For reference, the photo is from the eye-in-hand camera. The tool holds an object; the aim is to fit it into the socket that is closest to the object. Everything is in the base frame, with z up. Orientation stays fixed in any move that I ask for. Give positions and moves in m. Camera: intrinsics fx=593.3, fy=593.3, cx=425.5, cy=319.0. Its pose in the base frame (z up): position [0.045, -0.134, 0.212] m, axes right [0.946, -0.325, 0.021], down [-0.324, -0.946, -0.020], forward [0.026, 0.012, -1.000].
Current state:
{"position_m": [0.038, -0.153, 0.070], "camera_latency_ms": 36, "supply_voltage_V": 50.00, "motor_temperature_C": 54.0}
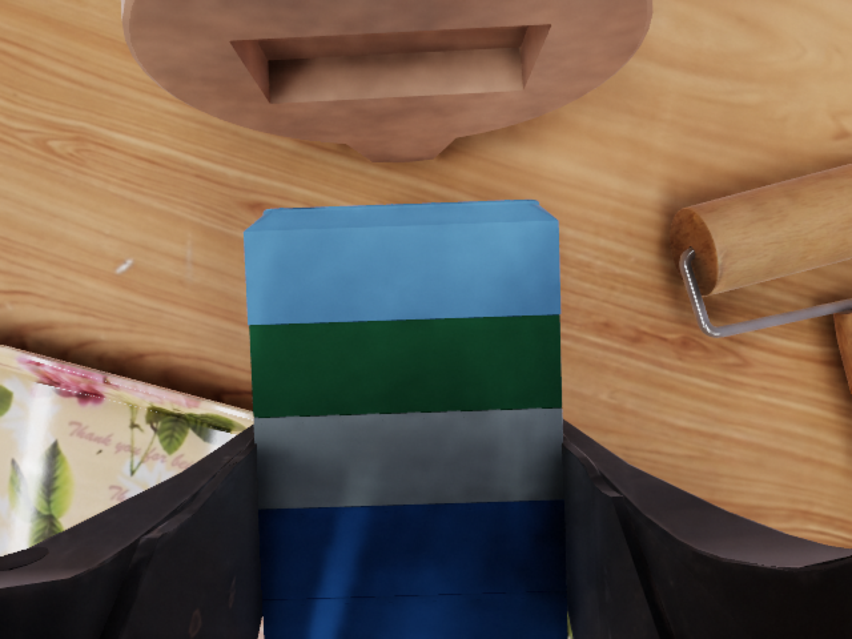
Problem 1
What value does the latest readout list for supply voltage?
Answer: 50.00 V

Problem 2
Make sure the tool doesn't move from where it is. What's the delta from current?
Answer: [0.000, 0.000, 0.000]
